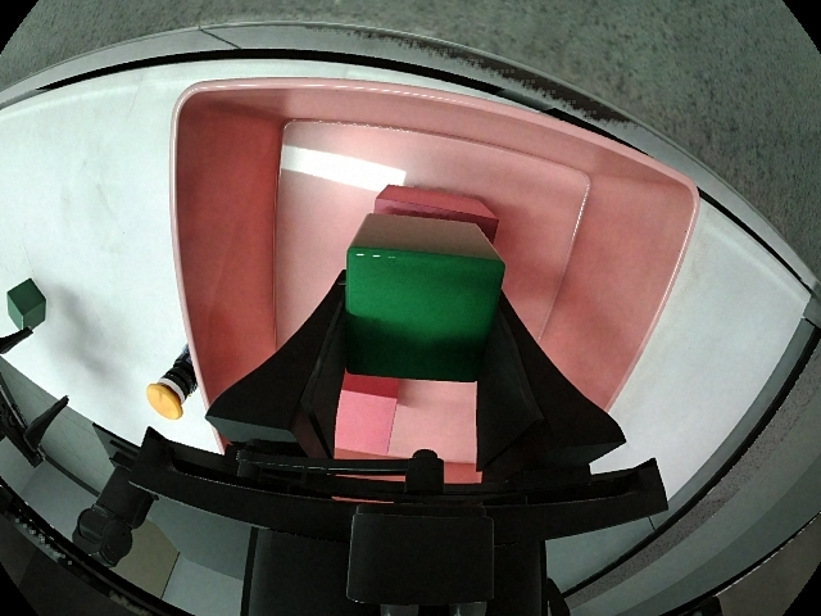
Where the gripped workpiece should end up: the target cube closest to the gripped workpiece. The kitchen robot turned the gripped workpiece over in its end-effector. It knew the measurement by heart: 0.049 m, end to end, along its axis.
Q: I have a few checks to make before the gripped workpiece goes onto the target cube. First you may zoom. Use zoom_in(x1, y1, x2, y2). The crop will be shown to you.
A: zoom_in(270, 70, 570, 370)
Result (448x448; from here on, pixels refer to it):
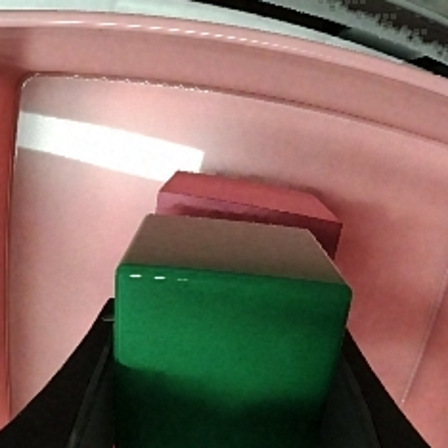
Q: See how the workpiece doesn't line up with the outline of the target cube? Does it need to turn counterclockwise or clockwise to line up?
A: clockwise
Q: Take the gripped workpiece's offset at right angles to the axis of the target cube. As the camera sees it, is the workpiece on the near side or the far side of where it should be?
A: the near side
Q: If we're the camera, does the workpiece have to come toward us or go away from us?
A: away from us
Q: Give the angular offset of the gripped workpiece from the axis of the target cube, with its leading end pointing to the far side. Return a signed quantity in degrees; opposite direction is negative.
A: -2
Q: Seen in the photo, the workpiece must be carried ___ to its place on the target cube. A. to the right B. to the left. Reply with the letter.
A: A
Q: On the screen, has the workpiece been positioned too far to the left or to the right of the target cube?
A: It has been positioned too far to the left.
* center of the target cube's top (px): (235,292)
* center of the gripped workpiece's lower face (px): (220,296)
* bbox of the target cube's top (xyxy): [136, 188, 344, 383]
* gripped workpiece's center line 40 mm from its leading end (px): (224,361)
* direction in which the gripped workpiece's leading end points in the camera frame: [0.00, -0.48, 0.88]
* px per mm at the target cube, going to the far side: 2.9
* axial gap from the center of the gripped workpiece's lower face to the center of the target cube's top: 12.1 mm
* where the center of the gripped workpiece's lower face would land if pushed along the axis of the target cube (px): (220,283)
